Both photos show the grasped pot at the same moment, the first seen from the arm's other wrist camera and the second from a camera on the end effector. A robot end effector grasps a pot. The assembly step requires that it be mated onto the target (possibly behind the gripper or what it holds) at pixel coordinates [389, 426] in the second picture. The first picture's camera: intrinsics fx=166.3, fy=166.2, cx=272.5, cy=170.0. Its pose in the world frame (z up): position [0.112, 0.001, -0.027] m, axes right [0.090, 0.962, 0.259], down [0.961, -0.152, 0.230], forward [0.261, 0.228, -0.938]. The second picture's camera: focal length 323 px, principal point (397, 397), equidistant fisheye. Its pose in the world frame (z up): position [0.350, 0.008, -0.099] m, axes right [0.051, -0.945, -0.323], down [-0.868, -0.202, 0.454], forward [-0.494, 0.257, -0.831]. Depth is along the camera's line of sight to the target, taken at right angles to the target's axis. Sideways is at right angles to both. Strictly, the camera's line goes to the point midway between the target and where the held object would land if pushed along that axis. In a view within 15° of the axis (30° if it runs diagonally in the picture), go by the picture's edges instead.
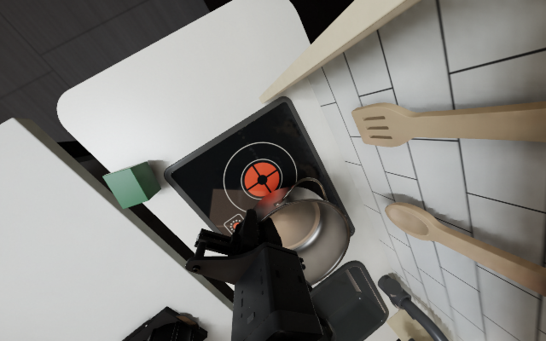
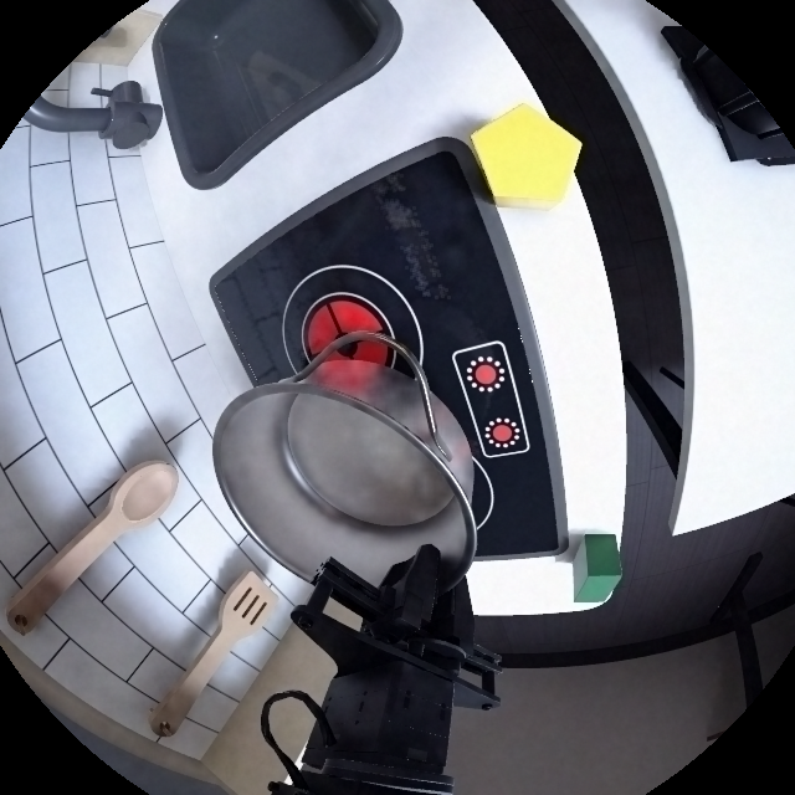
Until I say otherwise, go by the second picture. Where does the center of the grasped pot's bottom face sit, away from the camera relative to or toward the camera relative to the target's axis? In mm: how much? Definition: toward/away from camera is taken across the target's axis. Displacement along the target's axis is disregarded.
toward, 2.6 mm
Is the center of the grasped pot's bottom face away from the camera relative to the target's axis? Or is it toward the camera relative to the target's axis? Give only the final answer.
toward
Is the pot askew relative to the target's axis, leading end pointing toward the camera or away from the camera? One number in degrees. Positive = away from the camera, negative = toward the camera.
5
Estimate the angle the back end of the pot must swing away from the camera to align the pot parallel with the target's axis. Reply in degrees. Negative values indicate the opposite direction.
5
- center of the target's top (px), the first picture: (279, 208)
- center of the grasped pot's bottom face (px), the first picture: (286, 221)
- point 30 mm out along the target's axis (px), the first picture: (285, 218)
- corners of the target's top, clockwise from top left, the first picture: (168, 174), (286, 100), (352, 231), (274, 291)
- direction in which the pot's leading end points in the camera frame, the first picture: [-0.23, -0.31, 0.92]
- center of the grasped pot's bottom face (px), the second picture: (368, 456)
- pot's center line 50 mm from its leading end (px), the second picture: (326, 520)
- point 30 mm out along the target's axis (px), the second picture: (370, 455)
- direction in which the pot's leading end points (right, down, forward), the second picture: [0.28, -0.40, 0.87]
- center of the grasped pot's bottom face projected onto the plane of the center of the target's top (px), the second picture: (390, 423)
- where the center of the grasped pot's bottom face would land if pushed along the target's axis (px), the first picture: (279, 210)
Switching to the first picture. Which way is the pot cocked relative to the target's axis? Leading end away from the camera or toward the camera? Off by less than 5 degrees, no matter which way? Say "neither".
neither
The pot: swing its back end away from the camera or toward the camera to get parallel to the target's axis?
toward
